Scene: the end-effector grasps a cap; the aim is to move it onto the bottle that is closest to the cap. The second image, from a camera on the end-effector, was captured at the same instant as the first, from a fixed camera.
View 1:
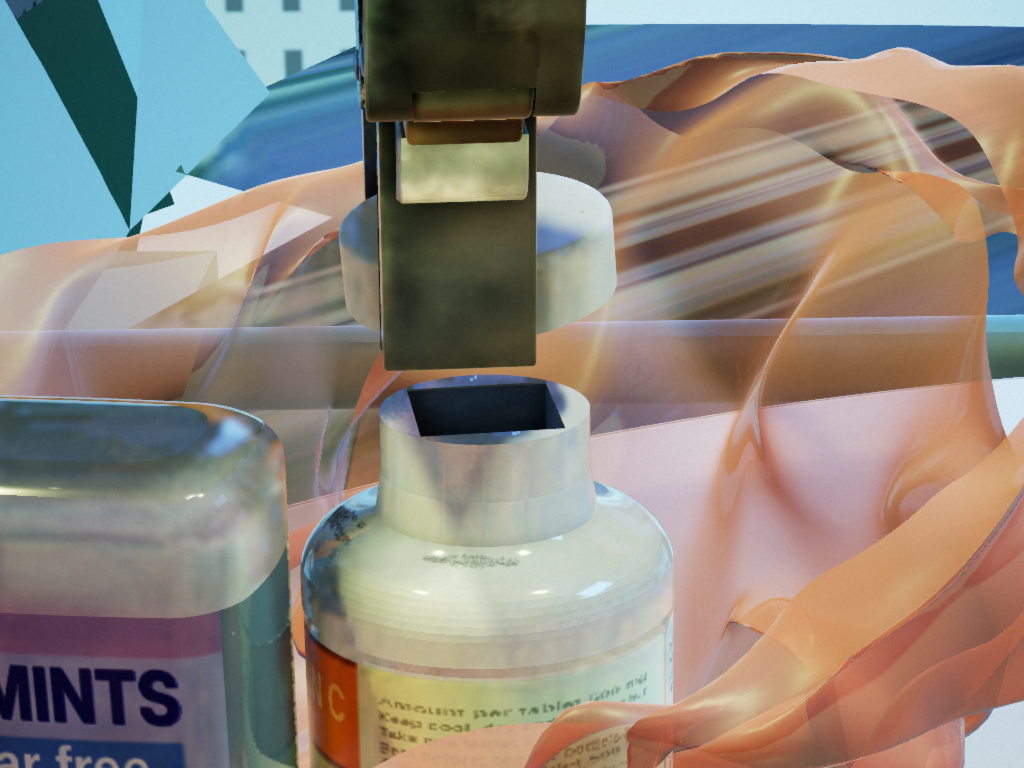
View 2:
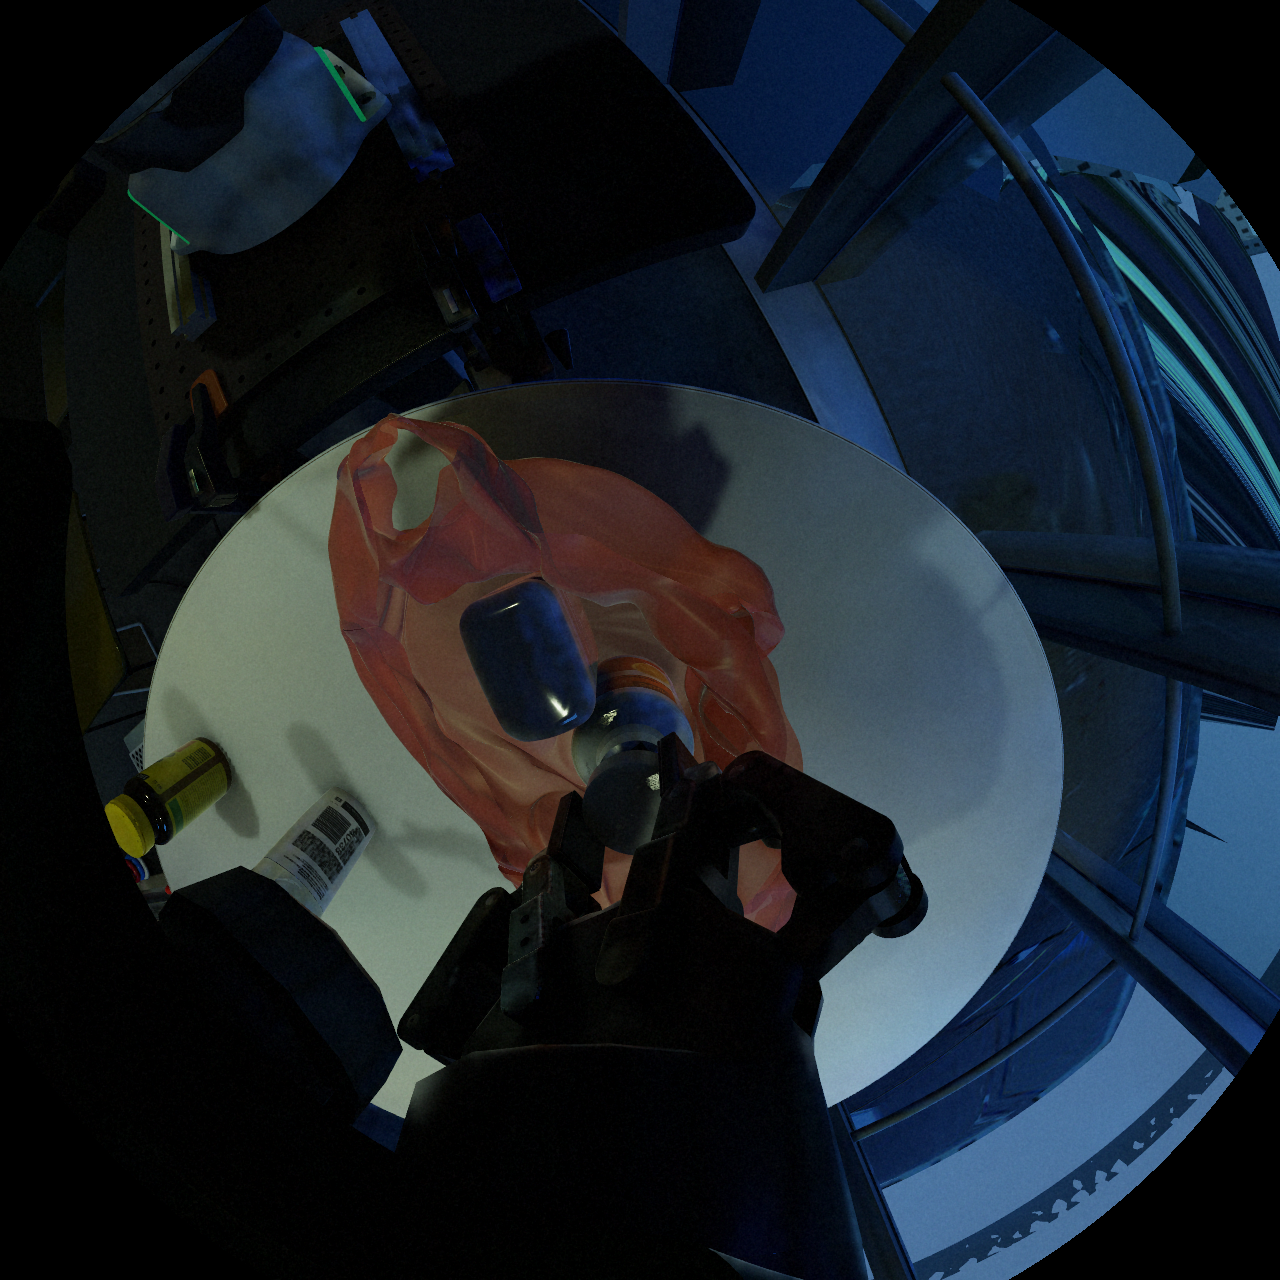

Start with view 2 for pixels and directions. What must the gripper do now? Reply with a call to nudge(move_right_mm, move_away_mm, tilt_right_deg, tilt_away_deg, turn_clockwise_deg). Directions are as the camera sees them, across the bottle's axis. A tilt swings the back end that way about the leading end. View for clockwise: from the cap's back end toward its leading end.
nudge(0.1, 0.1, 6, 1, 0)
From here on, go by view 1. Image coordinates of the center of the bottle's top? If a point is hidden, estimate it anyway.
(484,408)
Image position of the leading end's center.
(481,289)
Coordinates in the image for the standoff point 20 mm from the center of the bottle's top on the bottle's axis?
(482,278)
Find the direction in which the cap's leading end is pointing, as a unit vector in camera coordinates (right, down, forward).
[0.08, 0.91, 0.41]
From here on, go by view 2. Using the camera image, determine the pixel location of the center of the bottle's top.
(636,774)
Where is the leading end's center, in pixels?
(638,797)
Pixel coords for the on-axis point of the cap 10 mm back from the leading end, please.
(637,810)
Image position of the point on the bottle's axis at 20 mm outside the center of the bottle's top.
(639,799)
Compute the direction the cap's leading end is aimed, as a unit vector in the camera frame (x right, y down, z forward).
[0.05, -0.21, 0.98]
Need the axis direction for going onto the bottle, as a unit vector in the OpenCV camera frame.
[-0.06, -0.22, 0.97]
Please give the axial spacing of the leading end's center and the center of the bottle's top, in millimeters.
18.4 mm
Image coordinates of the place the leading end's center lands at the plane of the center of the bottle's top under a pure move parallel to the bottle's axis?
(635,774)
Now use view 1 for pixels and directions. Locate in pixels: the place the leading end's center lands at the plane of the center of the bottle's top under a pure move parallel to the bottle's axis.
(483,408)
